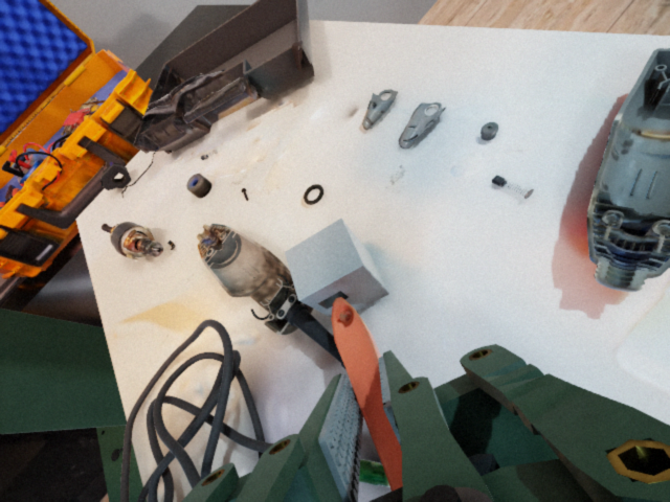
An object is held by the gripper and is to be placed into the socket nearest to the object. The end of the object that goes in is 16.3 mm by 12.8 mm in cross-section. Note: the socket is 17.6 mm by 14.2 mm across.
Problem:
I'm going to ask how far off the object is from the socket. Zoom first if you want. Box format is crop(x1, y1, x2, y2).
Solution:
crop(250, 240, 400, 390)
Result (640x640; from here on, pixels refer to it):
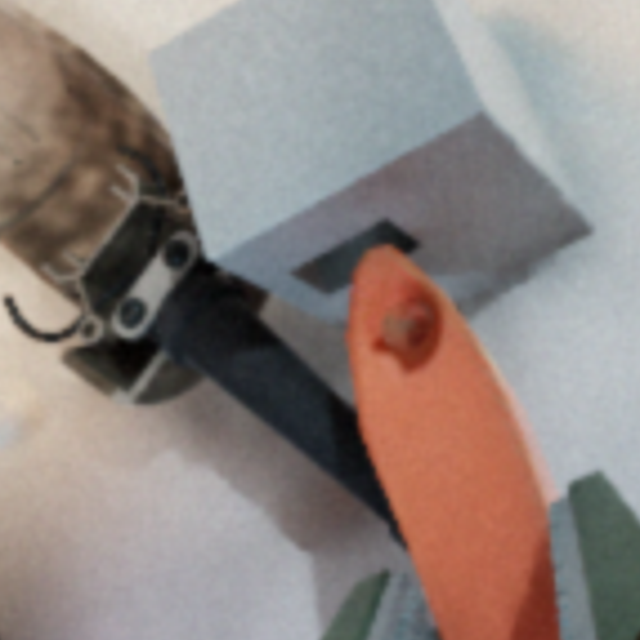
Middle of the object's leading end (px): [388, 268]
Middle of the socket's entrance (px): [356, 258]
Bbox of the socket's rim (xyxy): [286, 218, 423, 296]
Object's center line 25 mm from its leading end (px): [434, 407]
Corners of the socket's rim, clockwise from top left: [286, 272], [386, 218], [423, 245], [328, 296]
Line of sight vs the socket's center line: 65°
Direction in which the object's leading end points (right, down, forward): [-0.23, -0.64, 0.73]
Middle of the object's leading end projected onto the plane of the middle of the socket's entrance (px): [380, 248]

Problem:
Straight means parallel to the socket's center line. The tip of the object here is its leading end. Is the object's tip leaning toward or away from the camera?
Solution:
It's leaning away from the camera.

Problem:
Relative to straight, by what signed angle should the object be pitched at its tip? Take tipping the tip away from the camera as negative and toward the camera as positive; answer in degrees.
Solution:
+13°

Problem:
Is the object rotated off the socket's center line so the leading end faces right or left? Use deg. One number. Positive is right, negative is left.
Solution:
2

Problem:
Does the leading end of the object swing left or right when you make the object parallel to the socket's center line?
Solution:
Left

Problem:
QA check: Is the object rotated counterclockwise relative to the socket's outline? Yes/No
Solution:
No
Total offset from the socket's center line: 4 mm
